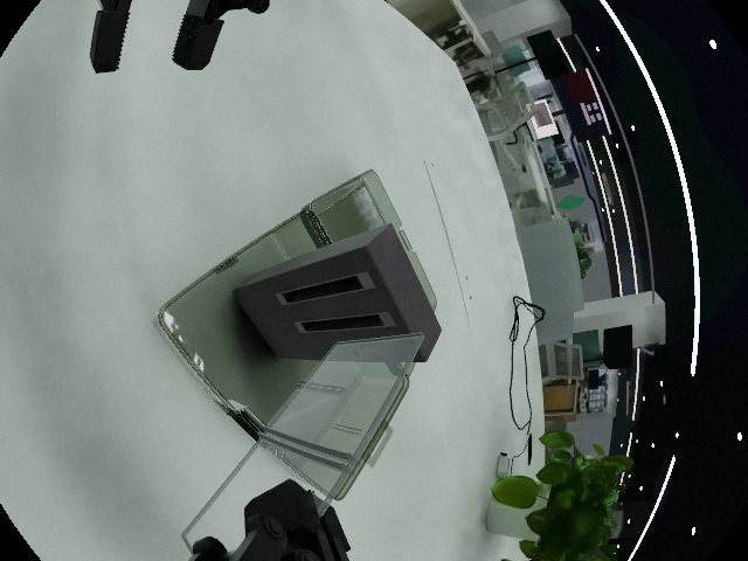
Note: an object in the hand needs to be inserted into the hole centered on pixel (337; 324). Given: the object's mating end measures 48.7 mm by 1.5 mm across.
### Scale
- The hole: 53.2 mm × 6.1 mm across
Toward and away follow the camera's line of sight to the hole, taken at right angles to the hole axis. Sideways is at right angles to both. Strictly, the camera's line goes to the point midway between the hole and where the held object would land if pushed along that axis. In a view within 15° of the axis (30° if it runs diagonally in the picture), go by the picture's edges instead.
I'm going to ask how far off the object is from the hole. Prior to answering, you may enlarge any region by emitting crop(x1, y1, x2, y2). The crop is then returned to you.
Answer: crop(150, 141, 570, 561)
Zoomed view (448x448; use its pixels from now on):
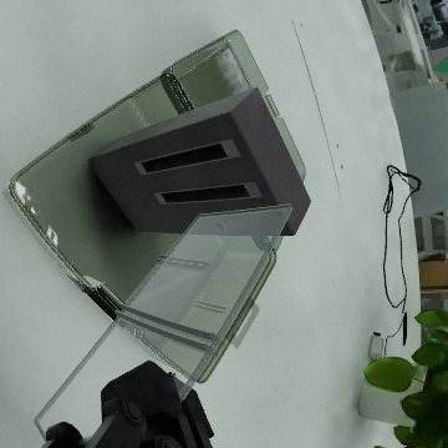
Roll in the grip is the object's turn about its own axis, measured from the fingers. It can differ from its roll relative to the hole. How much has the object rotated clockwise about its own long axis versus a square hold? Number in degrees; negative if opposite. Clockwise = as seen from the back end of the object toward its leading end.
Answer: 0
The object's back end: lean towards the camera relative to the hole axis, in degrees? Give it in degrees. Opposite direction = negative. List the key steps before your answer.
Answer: Leading end at (240, 211)
50 mm back along its center line: (167, 316)
If it were straight, that would be at (165, 314)
The difference has a component of 0.0 px away from the camera
At about 0.78 px/mm, that's 0.0 / 0.78 = 0.0 mm
Its back end leans asin(0.0 / 50) = 0° that way
Answer: 0
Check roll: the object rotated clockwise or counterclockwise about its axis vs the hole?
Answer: Counterclockwise
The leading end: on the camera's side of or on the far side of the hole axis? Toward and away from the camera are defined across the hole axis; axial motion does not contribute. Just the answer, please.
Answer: Camera's side
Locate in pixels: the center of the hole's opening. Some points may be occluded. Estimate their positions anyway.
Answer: (199, 195)
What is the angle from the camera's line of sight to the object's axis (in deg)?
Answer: 54 degrees
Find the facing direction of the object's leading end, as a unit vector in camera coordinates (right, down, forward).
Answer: [0.45, -0.54, 0.71]
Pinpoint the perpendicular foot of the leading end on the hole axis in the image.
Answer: (193, 202)
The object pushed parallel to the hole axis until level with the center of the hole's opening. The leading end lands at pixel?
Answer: (246, 202)
